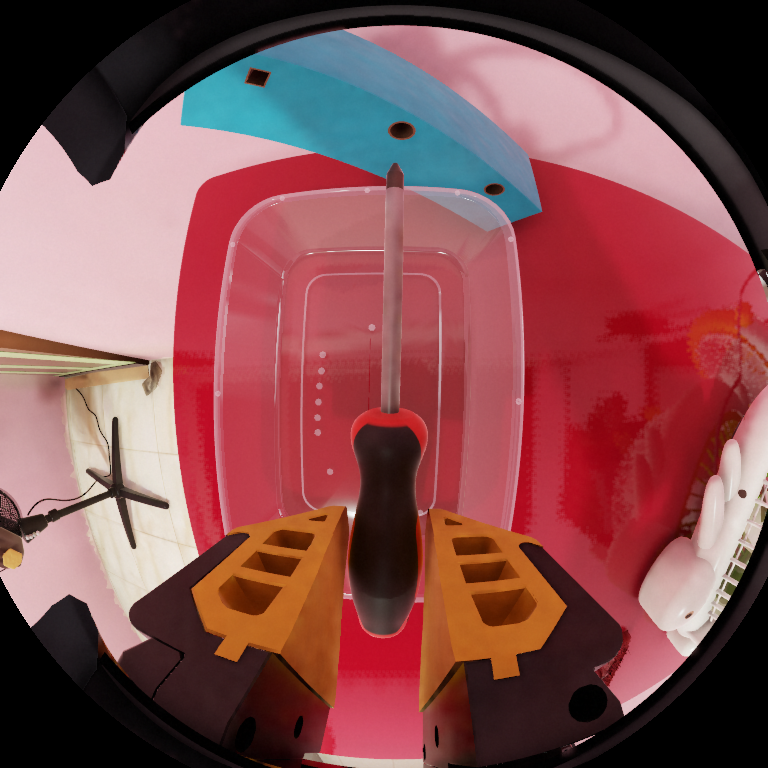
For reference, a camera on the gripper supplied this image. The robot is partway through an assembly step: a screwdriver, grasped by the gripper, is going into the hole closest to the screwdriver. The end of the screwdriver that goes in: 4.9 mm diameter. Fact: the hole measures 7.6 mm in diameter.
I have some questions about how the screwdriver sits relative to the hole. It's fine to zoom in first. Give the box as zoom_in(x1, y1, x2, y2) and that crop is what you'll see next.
zoom_in(270, 70, 510, 310)
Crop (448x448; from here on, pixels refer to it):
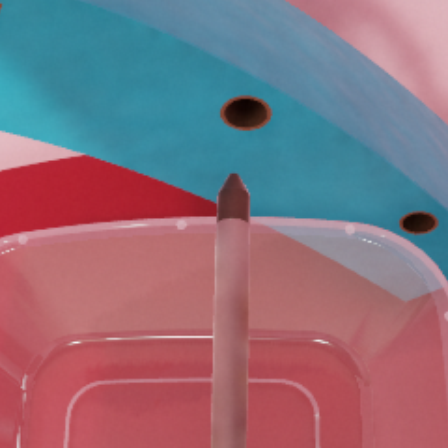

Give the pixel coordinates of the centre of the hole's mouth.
[245, 113]

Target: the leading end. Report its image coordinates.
[233, 174]

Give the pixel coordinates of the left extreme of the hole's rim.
[224, 113]

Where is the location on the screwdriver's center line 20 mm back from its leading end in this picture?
[231, 292]

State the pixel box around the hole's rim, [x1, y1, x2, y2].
[224, 98, 267, 127]

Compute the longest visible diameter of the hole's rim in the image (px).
43 px

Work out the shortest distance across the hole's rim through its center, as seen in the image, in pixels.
29 px

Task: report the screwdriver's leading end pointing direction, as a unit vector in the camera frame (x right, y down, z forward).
[0.02, -0.98, -0.17]

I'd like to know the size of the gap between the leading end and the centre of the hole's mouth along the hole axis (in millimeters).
23 mm

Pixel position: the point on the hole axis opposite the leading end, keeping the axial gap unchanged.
[246, 201]

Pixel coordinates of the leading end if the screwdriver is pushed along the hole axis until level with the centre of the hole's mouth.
[234, 87]

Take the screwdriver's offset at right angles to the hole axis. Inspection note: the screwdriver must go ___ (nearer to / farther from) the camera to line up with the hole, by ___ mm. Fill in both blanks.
Farther from, 7 mm

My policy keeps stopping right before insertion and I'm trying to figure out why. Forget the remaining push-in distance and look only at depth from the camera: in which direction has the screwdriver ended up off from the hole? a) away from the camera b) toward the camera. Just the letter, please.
b

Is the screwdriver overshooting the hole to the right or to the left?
left

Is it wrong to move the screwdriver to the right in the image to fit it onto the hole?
No

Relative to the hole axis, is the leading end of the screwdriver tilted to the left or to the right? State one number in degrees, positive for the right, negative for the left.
0

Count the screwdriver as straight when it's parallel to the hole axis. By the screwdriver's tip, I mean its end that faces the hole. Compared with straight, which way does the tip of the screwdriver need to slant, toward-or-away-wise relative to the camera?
Away from the camera

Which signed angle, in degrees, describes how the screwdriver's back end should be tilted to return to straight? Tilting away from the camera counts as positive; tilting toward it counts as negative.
-10°

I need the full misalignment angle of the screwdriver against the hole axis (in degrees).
10°
